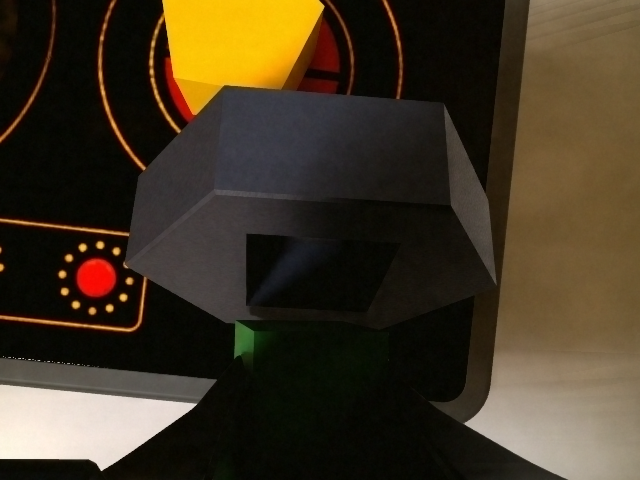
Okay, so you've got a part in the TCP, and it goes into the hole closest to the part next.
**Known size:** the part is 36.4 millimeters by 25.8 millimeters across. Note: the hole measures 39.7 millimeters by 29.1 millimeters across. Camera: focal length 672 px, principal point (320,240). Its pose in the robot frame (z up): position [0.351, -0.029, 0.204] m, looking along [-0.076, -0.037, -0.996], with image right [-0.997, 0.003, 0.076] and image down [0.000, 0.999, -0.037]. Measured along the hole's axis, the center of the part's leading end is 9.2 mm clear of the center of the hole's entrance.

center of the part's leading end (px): (304,325)

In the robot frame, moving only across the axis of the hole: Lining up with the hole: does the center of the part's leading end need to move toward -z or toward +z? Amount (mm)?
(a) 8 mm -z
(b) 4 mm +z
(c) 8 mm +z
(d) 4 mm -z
b
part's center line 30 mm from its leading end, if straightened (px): (299,473)

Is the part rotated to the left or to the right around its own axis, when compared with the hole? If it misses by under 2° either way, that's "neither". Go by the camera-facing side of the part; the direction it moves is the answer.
right

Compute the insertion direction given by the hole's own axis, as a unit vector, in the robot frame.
[-0.05, -0.92, -0.39]

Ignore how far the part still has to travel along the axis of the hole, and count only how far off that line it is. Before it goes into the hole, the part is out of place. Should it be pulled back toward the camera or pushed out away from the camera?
Pulled back

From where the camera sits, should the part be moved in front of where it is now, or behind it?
in front
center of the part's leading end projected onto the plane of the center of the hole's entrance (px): (305,284)

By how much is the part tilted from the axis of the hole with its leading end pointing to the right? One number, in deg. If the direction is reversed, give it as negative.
0

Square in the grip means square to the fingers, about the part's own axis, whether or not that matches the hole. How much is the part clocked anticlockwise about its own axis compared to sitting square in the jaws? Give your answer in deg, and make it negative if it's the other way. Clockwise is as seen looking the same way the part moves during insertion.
-9
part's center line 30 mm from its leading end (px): (300,468)

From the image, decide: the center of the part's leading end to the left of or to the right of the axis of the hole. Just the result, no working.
left
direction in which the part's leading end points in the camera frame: [0.02, -1.00, 0.07]
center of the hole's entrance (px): (314,278)

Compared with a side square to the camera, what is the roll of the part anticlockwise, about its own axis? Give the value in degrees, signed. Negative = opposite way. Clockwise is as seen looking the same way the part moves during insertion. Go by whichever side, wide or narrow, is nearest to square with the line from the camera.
-11
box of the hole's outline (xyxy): [246, 233, 401, 312]

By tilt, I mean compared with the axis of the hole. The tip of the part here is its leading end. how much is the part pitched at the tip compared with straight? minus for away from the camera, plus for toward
+22°

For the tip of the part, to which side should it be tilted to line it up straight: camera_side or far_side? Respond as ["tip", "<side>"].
["tip", "far_side"]
